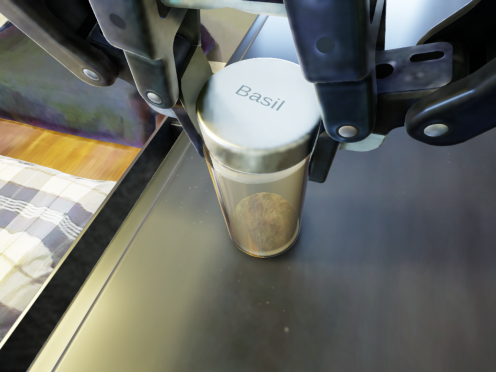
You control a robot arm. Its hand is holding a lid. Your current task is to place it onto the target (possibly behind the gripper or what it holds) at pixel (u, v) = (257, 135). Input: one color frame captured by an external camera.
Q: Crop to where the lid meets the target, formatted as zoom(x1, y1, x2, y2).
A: zoom(180, 30, 390, 240)
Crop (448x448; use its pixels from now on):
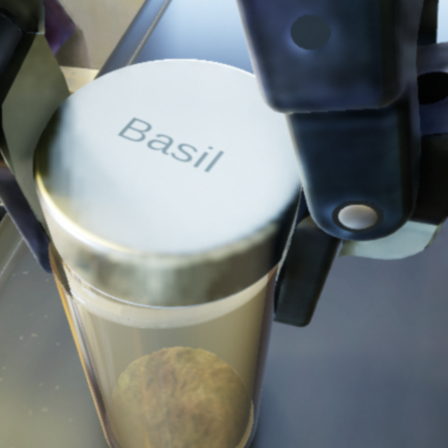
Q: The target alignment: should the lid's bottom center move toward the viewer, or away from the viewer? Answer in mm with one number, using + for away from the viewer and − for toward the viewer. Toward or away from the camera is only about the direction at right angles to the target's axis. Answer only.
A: -0.3
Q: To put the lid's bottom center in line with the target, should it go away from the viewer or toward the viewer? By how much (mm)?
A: Toward, 0.3 mm
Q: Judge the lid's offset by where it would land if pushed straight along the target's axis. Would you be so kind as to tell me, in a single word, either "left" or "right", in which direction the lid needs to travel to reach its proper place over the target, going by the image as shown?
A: left
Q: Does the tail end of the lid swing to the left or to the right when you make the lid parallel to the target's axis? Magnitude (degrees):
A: Left, 1 degree
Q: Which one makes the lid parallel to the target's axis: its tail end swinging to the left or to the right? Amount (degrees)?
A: Left, 1 degree
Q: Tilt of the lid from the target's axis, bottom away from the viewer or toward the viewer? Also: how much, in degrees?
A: Away, 6 degrees
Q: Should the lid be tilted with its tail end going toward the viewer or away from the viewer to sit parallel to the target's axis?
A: Away
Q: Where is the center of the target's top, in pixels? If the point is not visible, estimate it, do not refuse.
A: (164, 224)
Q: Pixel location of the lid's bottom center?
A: (172, 204)
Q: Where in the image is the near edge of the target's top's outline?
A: (170, 317)
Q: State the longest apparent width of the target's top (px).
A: 234 px
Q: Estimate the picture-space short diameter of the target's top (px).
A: 164 px
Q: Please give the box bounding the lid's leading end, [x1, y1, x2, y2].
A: [49, 119, 299, 309]
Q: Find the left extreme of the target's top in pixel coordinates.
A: (48, 233)
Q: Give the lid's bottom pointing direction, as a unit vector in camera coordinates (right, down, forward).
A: [0.07, 0.50, 0.87]
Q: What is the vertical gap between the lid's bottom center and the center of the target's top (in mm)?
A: 4.3 mm
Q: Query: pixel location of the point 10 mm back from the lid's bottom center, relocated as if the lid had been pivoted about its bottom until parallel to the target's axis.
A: (169, 158)
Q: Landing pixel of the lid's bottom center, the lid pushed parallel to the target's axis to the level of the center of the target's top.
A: (173, 222)
